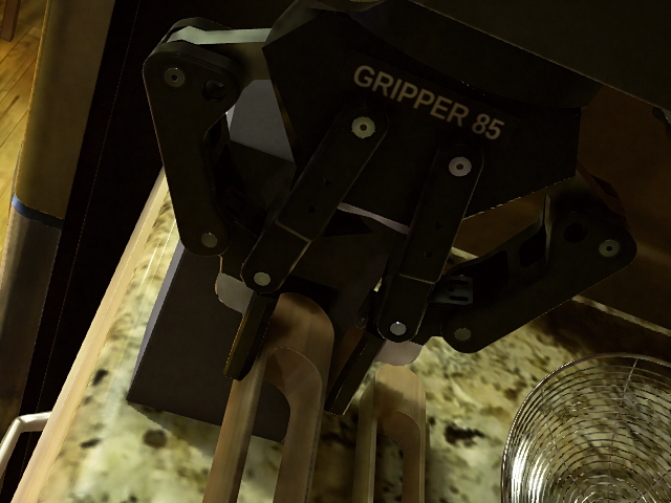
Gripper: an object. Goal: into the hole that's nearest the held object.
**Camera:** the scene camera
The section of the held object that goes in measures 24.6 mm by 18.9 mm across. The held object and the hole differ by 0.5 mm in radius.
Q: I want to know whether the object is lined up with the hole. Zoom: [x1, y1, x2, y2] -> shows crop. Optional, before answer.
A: [150, 223, 430, 503]
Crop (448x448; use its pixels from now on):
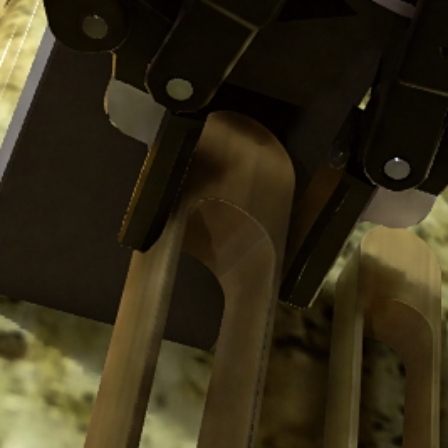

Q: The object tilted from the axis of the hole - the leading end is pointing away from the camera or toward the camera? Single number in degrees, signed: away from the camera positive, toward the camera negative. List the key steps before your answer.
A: If it were straight, the object would be seen about 45° from end-on
It's seen about 43° from end-on
Its tail end leans 45 - 43 = 2° toward the camera, so its leading end points away from the camera
Final answer: 2

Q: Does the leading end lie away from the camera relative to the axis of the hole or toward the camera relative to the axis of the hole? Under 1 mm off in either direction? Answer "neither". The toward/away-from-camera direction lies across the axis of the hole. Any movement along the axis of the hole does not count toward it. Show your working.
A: Leading end at (231, 142), hole at (246, 124)
Gap along the axis ≈ 4.5 mm
Pushed straight in, it lands at (233, 128)
Its miss has a component of 5.4 px away from the camera
Scale that way ≈ 3.28 px/mm
Offset = 5.4 / 3.28 = 1.6 mm
Final answer: away

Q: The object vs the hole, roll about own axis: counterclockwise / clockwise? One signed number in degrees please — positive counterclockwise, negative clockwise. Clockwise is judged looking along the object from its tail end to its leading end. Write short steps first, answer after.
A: Across its leading end, its midline runs from (209, 129) to (254, 155)
Matched to the hole, that would run from (206, 133) to (256, 152)
So it's rolled about 12° clockwise
Final answer: -12

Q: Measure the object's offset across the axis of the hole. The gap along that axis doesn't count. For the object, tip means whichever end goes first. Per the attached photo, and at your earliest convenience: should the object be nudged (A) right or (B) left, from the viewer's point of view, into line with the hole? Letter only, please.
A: A

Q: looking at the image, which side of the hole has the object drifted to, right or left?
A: left

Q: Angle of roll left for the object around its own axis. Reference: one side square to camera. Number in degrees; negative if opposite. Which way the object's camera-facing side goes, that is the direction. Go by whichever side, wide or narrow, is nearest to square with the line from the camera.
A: -25

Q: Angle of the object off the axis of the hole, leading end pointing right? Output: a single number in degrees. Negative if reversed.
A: 4

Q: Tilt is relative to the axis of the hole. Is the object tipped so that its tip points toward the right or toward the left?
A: Its tip points toward the right.
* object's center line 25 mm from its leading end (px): (214, 226)
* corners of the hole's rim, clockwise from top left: (206, 75), (317, 111), (283, 170), (176, 136)
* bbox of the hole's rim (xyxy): [176, 75, 317, 170]
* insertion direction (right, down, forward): [0.03, -0.65, 0.76]
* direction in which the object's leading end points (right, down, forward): [0.10, -0.62, 0.78]
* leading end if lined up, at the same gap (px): (245, 138)
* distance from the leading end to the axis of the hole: 3.3 mm
